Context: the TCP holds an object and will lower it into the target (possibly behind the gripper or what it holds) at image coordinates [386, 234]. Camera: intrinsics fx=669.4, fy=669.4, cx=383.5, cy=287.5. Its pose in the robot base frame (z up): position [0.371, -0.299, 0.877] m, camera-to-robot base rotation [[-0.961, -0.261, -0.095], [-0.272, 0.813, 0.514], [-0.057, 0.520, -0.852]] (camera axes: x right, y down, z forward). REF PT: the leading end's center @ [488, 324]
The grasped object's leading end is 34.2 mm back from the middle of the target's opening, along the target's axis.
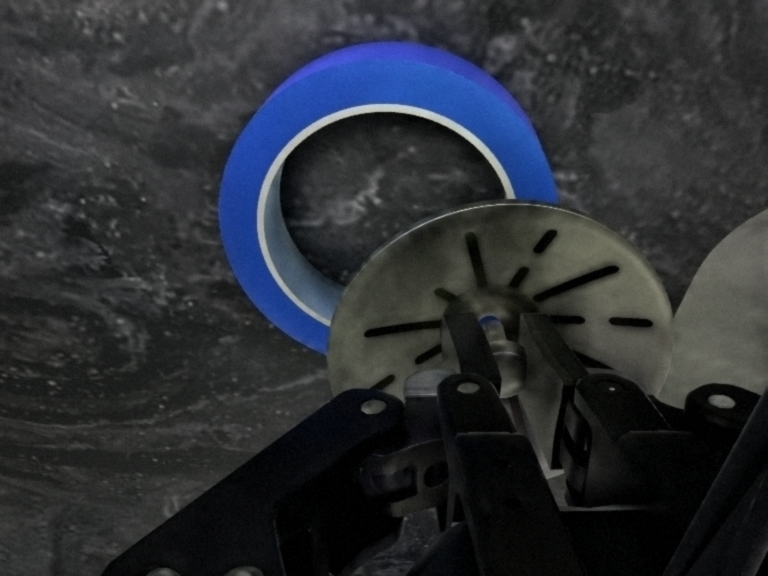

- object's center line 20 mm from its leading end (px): [499, 368]
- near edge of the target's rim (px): [380, 111]
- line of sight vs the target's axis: 27.0°
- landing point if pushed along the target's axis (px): [480, 262]
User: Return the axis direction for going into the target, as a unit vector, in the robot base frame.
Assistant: [0.00, 0.00, -1.00]
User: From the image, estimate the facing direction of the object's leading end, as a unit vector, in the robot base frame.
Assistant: [0.04, 0.05, -1.00]
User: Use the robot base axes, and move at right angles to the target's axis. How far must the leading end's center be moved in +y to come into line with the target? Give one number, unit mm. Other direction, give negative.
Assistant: -1
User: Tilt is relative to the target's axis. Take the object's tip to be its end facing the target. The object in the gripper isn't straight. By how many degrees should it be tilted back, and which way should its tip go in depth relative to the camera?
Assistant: 2.1°, tip toward the camera
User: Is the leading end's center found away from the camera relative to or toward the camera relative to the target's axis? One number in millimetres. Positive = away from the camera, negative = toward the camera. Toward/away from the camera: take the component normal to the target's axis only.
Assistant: 11
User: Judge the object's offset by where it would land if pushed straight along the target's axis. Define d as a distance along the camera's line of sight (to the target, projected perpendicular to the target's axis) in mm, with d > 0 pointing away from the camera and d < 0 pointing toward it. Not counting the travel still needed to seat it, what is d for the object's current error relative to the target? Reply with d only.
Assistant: 11
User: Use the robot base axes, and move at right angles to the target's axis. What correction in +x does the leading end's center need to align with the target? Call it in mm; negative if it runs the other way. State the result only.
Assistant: 31
